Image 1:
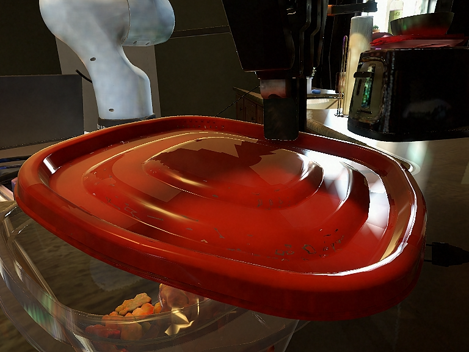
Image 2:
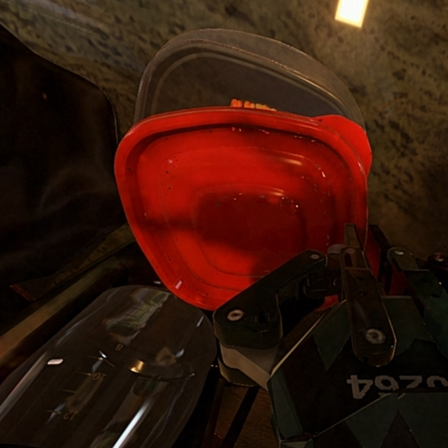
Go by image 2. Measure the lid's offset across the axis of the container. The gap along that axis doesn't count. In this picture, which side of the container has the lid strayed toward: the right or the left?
It has strayed toward the right.
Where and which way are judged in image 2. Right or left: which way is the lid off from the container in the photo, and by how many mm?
Right, 8.8 mm
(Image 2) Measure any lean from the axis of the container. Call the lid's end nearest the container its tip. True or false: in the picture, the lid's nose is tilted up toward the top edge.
True
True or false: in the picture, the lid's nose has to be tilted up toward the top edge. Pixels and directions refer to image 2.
False
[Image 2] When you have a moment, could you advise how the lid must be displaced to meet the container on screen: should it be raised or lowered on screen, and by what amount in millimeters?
Raised, 29.9 mm
